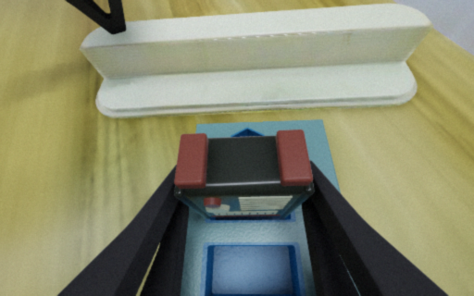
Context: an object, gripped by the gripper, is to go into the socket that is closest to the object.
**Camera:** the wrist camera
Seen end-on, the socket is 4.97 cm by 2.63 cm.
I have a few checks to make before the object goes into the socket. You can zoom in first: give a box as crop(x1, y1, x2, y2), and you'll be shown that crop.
crop(160, 120, 300, 260)
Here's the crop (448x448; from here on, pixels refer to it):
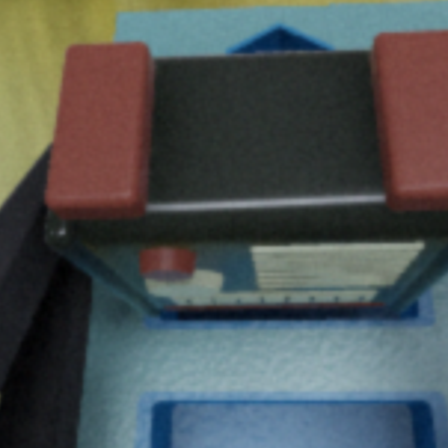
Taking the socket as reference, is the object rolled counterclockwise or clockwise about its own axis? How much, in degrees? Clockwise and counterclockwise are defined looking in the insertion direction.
Counterclockwise, 1°
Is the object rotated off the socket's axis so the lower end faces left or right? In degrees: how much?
0°
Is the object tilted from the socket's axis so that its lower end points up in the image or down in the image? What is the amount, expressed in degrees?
Up, 1°
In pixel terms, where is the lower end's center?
(272, 248)
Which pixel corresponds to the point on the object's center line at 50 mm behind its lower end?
(265, 157)
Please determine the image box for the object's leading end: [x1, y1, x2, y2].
[148, 185, 403, 317]
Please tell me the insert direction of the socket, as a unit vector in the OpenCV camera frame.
[0.06, 0.47, 0.88]
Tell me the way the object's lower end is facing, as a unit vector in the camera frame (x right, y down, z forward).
[0.06, 0.46, 0.89]
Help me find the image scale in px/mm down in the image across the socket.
5.0
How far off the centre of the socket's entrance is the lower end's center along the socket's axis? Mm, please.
Hard to tell when looking along the axis: about 0 to 6 mm. A side view would settle it.
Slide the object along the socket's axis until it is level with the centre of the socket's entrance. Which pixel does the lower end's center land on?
(272, 250)
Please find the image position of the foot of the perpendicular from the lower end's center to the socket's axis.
(285, 249)
